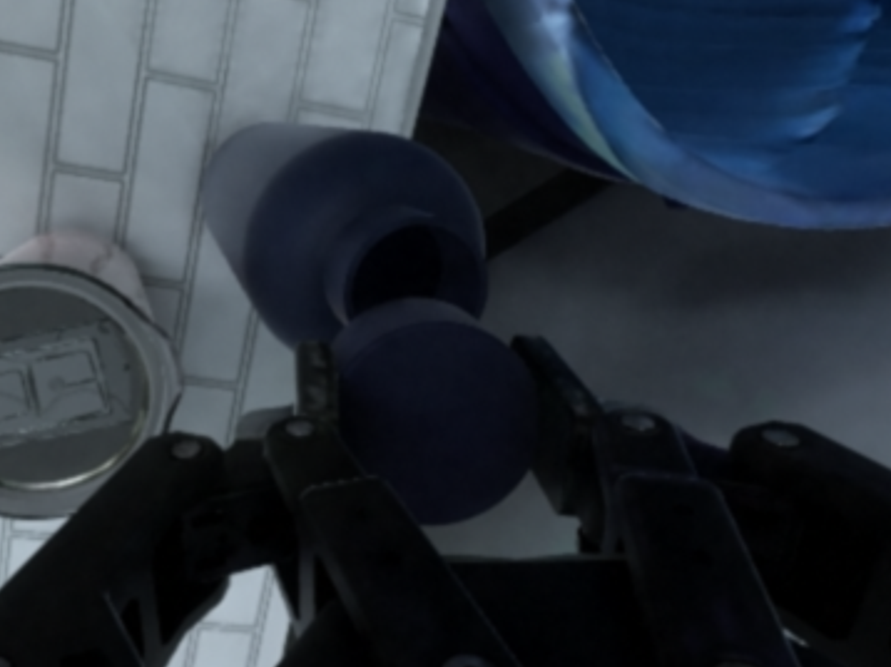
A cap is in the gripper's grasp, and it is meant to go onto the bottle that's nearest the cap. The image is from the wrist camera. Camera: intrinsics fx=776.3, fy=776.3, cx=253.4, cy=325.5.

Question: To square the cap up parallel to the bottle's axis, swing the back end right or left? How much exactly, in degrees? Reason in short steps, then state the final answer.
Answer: Leading end at [410, 387]
20 mm back along its center line: [427, 415]
If it were straight, that would be at [443, 421]
The difference has a component of 15.7 px left
At about 4.69 px/mm, that's 15.7 / 4.69 = 3.3 mm
Its back end leans asin(3.3 / 20) = 9° that way, so its leading end points right
Final answer: right, 9°
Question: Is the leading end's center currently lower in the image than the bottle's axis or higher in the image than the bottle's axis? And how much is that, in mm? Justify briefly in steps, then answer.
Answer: Leading end at [410, 387], bottle at [417, 291]
Gap along the axis ≈ 14.5 mm
Pushed straight on, it lands at [390, 367]
Its miss has a component of 75.0 px down in the image
Scale that way ≈ 3.94 px/mm
Offset = 75.0 / 3.94 = 19.0 mm
Final answer: lower, 19.0 mm
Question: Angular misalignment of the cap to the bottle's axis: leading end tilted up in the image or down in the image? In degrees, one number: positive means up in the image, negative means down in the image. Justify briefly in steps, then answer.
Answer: Leading end at [410, 387]
20 mm back along its center line: [427, 415]
If it were straight, that would be at [443, 421]
The difference has a component of 5.5 px up in the image
At about 4.56 px/mm, that's 5.5 / 4.56 = 1.2 mm
Its back end leans asin(1.2 / 20) = 3° that way, so its leading end points down in the image
Final answer: -3
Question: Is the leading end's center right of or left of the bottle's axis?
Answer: left
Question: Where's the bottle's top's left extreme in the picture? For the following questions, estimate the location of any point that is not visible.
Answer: [342, 293]
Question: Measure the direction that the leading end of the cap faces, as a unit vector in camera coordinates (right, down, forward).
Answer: [0.03, -0.21, 0.98]
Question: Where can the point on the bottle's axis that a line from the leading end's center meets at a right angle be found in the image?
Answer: [439, 306]
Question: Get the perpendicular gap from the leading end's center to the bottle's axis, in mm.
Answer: 19.8 mm
